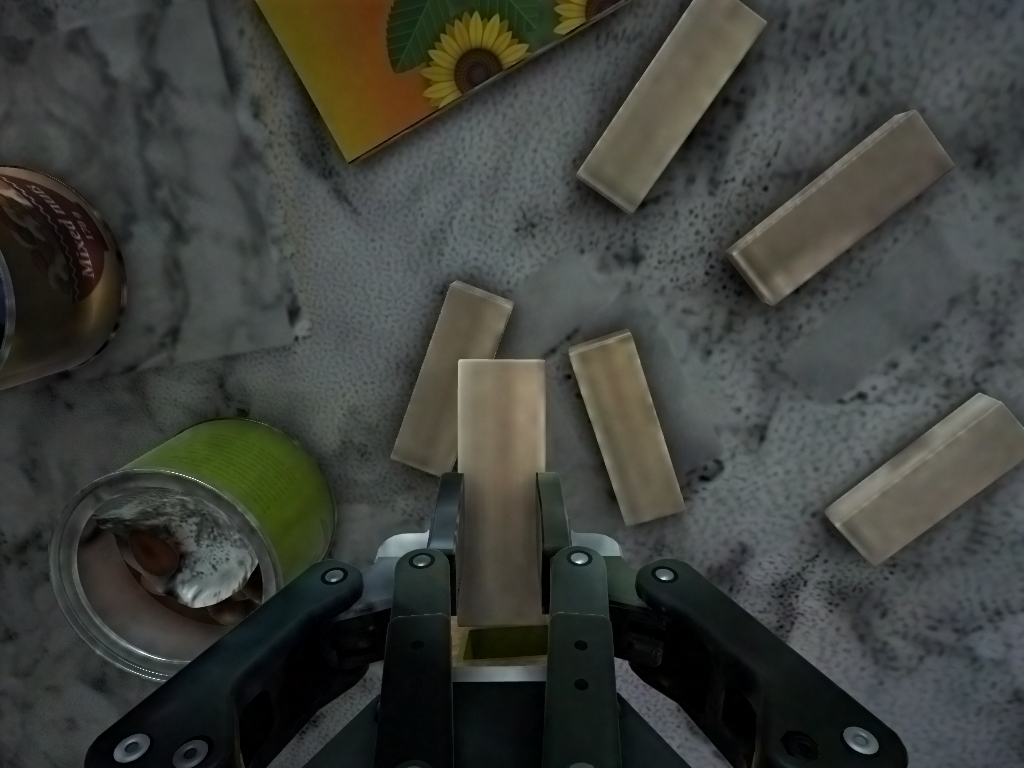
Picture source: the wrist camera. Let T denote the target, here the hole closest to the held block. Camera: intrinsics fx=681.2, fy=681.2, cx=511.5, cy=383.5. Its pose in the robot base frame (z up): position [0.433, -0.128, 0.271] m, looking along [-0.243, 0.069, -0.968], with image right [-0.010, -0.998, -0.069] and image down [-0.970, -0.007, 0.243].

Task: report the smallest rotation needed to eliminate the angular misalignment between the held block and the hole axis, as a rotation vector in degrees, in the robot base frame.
[2, -15, 6]
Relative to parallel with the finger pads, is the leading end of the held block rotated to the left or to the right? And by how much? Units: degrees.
0 degrees
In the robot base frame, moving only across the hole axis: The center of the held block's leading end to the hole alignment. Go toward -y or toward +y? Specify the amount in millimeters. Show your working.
Move to the right ≈ 0.9 mm, along [0.11, -0.98, -0.16]
Move further from the camera ≈ 10.1 mm, along [-0.02, 0.16, -0.99]
y: 0.9 × -0.98 + 10.1 × 0.16 = 0.7 mm
So: +y, 0.7 mm
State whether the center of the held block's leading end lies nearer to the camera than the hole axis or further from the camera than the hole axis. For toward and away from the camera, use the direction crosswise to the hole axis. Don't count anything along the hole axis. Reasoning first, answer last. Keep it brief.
Leading end at [500, 618], hole at [506, 641]
Gap along the axis ≈ 14.7 mm
Pushed straight in, it lands at [506, 662]
Its miss has a component of 20.3 px nearer to the camera
Scale that way ≈ 2.01 px/mm
Offset = 20.3 / 2.01 = 10.1 mm
So: Nearer
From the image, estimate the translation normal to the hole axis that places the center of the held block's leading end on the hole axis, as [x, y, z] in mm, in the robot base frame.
[-0.1, 0.7, -10.1]
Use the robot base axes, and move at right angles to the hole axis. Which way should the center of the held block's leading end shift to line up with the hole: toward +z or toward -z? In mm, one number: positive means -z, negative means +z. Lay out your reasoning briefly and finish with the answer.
Move to the right ≈ 0.9 mm, along [0.11, -0.98, -0.16]
Move further from the camera ≈ 10.1 mm, along [-0.02, 0.16, -0.99]
z: 0.9 × -0.16 + 10.1 × -0.99 = -10.1 mm
So: +10.1
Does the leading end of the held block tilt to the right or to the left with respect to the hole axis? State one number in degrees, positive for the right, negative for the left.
-8
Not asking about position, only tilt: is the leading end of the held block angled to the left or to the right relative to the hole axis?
Left
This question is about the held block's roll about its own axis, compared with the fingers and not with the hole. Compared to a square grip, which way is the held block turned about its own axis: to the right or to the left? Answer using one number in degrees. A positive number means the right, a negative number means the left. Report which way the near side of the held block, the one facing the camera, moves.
+3
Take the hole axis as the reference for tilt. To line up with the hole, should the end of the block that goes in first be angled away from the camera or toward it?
away
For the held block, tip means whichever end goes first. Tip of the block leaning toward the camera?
Yes
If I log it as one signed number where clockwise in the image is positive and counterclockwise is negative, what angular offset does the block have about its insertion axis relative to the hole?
-8°
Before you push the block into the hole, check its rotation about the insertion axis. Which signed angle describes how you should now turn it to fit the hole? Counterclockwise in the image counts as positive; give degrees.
-8°
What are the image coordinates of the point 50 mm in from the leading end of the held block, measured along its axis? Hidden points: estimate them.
[500, 447]
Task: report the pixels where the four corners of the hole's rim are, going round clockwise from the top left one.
[469, 629], [548, 624], [547, 654], [462, 660]
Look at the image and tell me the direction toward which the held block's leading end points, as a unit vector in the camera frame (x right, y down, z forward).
[0.00, 1.00, -0.01]
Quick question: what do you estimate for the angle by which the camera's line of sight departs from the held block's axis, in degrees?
72 degrees
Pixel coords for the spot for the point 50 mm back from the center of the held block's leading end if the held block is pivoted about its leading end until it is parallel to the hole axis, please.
[478, 457]
